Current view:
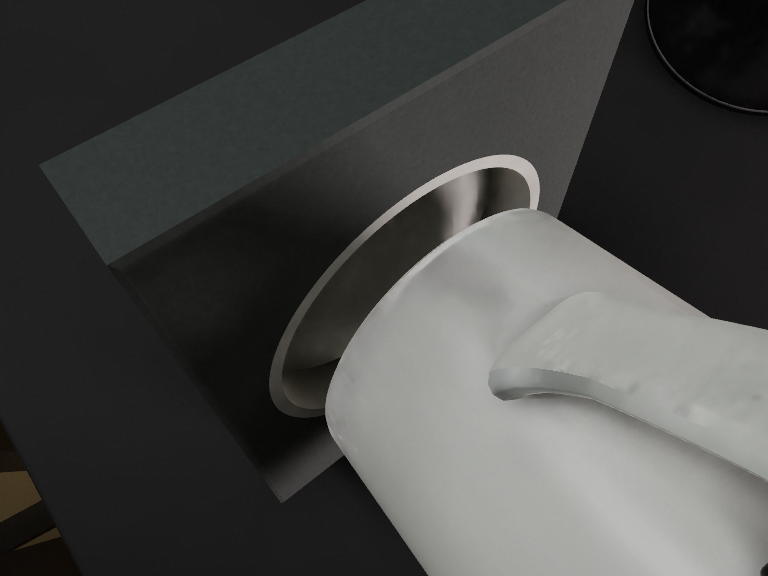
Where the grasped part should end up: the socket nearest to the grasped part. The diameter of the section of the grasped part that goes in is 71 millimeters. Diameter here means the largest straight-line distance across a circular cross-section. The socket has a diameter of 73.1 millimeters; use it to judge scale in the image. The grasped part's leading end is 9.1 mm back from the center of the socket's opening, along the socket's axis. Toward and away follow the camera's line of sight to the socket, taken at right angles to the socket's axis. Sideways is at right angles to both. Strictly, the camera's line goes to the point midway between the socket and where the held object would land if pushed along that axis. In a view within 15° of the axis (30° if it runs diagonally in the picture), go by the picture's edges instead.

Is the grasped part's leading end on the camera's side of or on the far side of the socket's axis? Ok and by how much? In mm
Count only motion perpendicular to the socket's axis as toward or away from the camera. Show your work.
Leading end at (444, 329), socket at (415, 299)
Gap along the axis ≈ 9.1 mm
Pushed straight in, it lands at (418, 303)
Its miss has a component of 5.4 px away from the camera
Scale that way ≈ 1.57 px/mm
Offset = 5.4 / 1.57 = 3.4 mm
Answer: 3.4 mm to the far side
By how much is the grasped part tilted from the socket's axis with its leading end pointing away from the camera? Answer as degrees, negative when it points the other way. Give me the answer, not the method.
+4
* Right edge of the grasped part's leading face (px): (548, 223)
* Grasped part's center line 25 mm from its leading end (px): (523, 406)
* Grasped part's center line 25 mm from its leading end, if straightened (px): (521, 410)
